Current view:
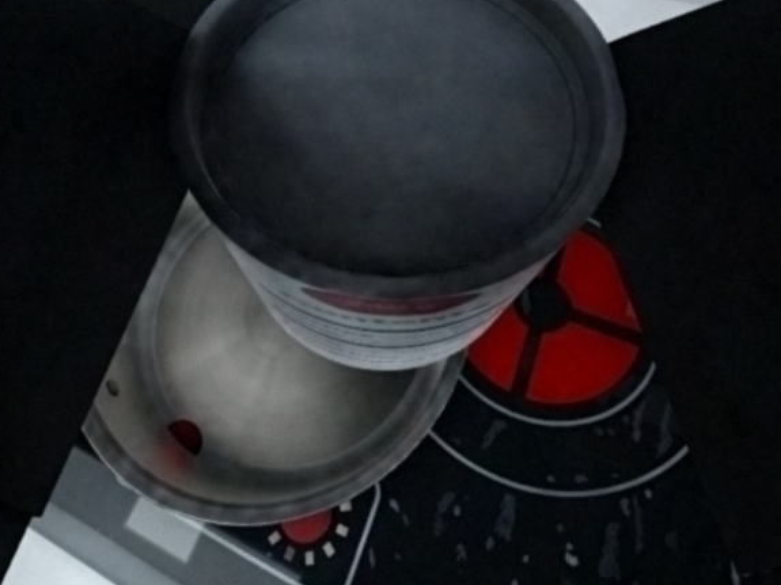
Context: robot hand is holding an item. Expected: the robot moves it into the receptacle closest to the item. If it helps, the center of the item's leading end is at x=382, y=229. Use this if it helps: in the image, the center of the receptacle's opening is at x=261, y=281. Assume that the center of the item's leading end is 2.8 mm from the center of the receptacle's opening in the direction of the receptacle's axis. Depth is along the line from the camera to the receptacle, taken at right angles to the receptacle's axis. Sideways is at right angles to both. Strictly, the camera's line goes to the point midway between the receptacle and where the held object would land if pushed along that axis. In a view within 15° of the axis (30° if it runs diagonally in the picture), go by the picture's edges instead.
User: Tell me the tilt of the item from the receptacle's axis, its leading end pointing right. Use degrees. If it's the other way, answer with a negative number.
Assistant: -4.4

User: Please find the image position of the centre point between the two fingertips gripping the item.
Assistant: x=384, y=73

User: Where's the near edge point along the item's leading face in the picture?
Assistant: x=450, y=356

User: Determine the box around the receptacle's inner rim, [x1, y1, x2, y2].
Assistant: [72, 118, 463, 511]

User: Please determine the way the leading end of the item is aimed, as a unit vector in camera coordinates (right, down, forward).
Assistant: [0.03, 0.45, 0.89]

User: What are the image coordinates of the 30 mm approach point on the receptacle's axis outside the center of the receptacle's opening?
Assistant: x=218, y=231

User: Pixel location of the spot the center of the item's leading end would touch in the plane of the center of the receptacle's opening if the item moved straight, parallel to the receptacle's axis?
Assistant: x=383, y=234
